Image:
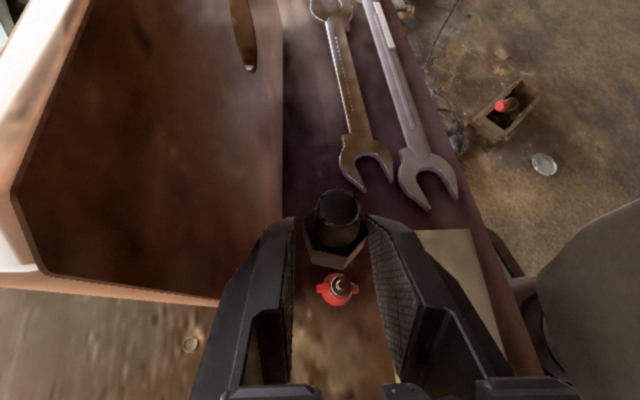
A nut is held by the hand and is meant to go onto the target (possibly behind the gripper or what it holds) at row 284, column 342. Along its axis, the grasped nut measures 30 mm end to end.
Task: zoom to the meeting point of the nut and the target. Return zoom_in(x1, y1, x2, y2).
zoom_in(270, 190, 400, 320)
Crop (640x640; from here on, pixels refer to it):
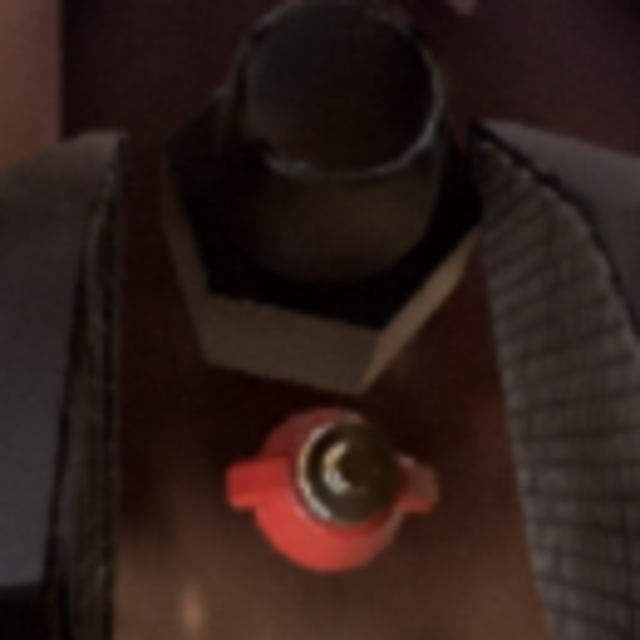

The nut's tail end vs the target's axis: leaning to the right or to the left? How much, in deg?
left, 2.1°

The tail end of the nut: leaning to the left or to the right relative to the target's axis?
left

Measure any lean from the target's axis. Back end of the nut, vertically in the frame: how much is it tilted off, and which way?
7.0°, up

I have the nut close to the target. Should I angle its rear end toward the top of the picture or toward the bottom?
Bottom

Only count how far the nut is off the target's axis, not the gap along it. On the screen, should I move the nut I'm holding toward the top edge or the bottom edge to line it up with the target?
bottom

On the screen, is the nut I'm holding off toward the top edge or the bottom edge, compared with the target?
top

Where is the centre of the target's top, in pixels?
(354, 466)

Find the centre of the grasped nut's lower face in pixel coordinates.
(307, 257)

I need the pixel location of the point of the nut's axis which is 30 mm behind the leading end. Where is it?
(341, 85)

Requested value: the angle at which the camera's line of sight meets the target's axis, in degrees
10.8°

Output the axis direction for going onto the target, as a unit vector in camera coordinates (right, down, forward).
[-0.07, 0.40, 0.92]

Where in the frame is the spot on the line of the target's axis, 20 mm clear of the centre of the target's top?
(386, 439)

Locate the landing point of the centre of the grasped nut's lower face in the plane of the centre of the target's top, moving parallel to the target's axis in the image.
(269, 343)

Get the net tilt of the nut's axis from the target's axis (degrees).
7.3°
